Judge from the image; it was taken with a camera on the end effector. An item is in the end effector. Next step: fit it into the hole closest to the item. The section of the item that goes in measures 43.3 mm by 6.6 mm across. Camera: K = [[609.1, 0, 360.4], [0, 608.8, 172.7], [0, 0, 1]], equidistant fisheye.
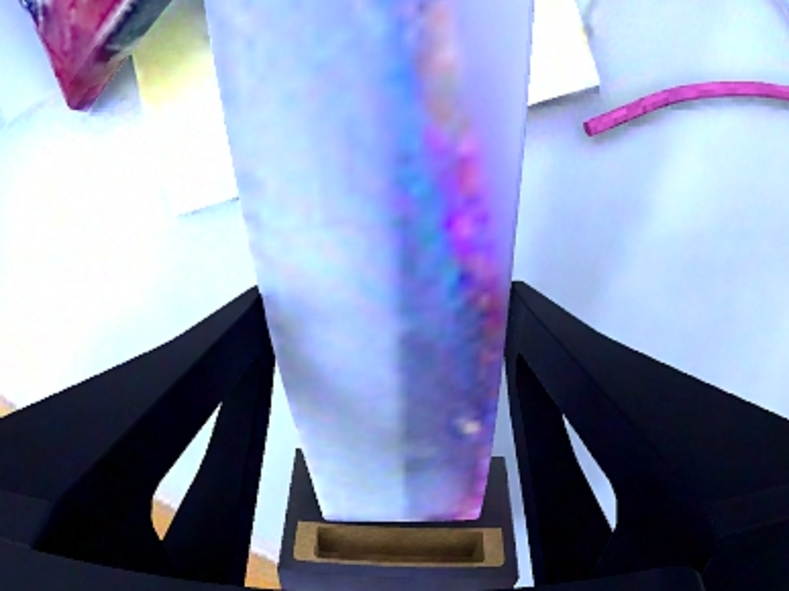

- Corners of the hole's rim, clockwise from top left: (317, 526), (482, 532), (485, 562), (313, 557)
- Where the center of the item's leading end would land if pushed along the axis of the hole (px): (399, 526)
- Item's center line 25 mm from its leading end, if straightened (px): (409, 464)
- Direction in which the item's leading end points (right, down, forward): [0.05, 0.88, 0.48]
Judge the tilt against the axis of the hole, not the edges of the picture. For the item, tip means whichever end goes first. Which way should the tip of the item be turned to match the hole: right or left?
Left
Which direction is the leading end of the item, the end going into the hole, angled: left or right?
right
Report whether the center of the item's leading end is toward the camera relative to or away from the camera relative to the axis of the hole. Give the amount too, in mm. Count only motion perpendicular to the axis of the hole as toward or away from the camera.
7 mm away
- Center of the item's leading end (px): (401, 512)
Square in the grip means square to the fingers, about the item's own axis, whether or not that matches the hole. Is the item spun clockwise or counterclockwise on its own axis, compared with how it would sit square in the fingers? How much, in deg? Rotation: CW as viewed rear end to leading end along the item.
0 degrees
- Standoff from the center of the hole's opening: 8 mm
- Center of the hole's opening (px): (400, 546)
